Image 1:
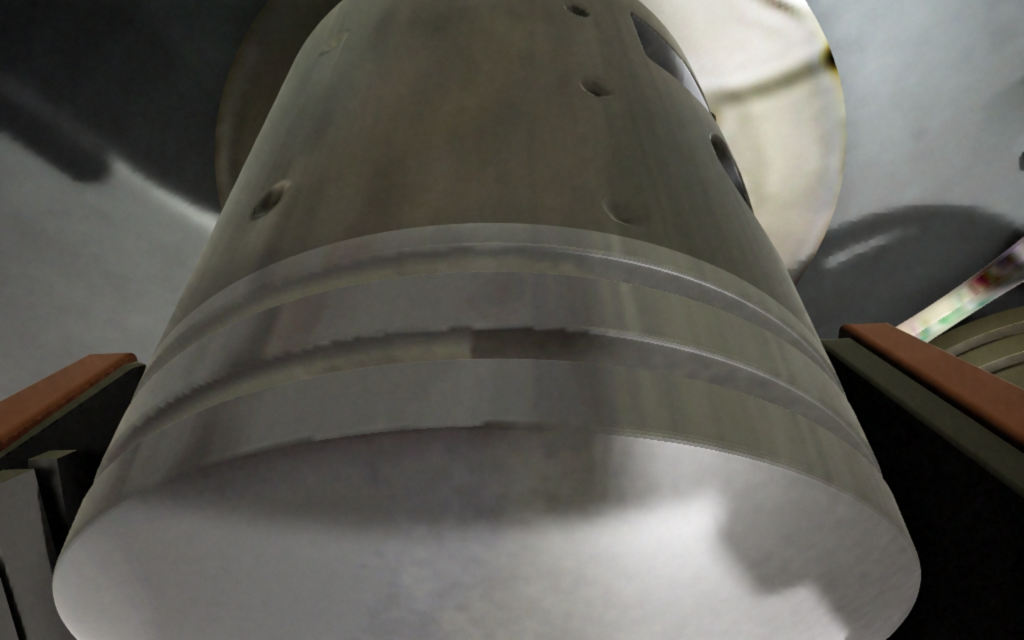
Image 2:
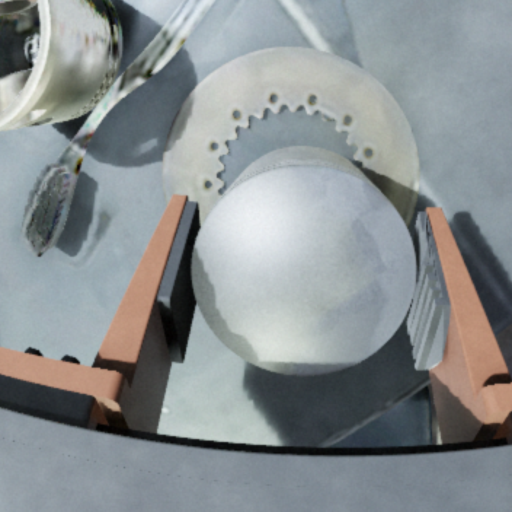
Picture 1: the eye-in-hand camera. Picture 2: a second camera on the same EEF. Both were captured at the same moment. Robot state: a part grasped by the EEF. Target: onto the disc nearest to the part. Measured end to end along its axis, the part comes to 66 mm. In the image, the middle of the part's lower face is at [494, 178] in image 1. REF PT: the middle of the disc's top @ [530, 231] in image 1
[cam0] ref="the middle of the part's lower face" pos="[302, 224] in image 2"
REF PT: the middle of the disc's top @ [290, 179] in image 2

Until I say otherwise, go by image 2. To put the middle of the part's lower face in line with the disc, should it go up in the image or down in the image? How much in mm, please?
15.3 mm up
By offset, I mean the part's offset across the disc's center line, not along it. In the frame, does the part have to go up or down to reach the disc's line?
It has to go up in the frame.
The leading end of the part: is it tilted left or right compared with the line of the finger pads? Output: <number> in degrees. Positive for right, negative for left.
-0.4
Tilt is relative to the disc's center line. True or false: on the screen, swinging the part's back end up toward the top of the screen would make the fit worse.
True
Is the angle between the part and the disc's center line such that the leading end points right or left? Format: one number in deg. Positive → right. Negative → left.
-0.4
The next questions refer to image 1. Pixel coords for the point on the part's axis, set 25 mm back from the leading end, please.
[494, 308]
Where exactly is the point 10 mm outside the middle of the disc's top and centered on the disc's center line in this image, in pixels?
[533, 270]
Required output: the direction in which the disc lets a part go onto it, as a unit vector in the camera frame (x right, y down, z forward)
[-0.02, -0.69, 0.73]
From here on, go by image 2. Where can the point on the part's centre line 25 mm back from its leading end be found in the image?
[303, 242]
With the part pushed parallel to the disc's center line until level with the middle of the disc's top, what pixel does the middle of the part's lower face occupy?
[302, 219]
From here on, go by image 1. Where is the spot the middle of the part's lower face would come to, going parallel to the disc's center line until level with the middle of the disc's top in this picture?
[493, 148]
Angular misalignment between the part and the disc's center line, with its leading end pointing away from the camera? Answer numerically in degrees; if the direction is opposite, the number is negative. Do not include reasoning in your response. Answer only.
-2.6
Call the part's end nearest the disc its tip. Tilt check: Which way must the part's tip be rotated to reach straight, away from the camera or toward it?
The tip must be rotated 2.6° away from the camera.
